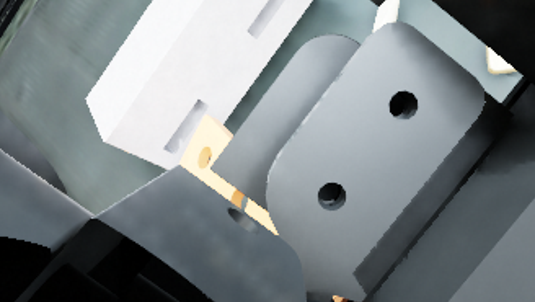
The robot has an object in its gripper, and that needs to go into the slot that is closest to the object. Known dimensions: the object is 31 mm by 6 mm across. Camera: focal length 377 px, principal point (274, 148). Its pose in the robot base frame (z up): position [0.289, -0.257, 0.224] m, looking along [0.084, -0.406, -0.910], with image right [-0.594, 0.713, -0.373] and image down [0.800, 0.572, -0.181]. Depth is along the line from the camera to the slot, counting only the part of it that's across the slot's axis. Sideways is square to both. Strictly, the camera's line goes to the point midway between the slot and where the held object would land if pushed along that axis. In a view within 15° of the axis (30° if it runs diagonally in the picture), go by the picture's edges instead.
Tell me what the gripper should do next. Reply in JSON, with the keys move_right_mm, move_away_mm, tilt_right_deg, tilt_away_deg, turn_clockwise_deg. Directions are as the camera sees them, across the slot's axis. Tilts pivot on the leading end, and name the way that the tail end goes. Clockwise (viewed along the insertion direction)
{"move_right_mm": 0.3, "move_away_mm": -0.3, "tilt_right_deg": 1, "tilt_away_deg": 0, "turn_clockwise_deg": 8}
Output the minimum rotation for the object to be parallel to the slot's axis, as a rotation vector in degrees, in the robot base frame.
[0, 0, 0]
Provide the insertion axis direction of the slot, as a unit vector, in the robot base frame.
[0.00, -0.92, -0.39]
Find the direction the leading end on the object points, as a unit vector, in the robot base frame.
[-0.01, -0.92, -0.39]
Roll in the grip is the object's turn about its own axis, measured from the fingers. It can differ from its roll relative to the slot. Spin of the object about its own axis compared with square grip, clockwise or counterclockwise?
counterclockwise
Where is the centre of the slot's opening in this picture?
(186, 127)
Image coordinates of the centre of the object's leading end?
(196, 140)
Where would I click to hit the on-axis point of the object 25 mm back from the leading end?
(215, 164)
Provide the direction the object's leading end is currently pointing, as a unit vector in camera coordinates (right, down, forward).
[-0.50, -0.46, 0.73]
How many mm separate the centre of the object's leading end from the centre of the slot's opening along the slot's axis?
15.0 mm
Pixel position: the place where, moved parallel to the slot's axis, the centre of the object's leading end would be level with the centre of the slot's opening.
(186, 128)
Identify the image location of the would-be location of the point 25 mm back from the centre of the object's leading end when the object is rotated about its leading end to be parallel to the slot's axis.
(216, 164)
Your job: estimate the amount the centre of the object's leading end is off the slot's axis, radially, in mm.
0.4
